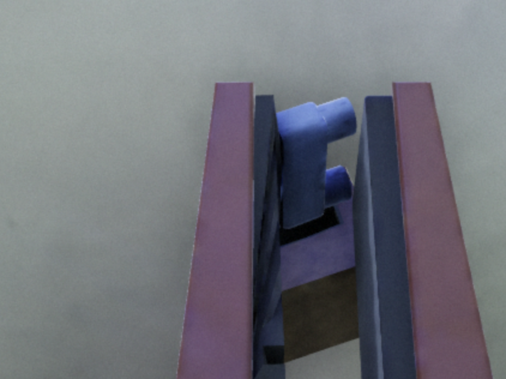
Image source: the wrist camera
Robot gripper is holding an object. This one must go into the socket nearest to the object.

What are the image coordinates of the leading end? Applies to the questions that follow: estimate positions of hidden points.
(310, 209)

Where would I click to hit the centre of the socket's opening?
(299, 222)

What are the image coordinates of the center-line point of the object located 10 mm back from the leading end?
(311, 158)

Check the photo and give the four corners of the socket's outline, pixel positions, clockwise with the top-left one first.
(259, 219), (330, 195), (341, 225), (268, 250)

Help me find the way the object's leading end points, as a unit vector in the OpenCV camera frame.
[0.02, 0.70, 0.71]

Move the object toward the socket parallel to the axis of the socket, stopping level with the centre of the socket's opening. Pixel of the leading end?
(323, 253)

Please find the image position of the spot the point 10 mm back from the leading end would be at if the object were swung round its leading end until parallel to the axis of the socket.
(294, 156)

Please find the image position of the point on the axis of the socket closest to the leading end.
(286, 177)

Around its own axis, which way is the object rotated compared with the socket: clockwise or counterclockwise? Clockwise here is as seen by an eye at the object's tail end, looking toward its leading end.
Counterclockwise

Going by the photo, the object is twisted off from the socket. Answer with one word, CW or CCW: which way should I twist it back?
CW

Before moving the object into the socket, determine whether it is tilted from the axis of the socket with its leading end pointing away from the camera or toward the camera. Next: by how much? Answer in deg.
6 degrees away

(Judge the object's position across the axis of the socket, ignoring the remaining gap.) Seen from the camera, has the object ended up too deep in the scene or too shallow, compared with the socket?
Too shallow

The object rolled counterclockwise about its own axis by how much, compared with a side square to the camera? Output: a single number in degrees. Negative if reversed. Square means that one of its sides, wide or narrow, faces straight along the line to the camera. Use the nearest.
27

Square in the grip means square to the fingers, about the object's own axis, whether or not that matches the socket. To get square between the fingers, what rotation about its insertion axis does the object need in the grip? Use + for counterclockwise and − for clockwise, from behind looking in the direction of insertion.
-24°

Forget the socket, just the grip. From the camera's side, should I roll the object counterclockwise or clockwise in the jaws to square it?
clockwise

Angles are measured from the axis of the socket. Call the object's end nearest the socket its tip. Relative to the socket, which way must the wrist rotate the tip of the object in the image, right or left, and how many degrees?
Right, 11 degrees
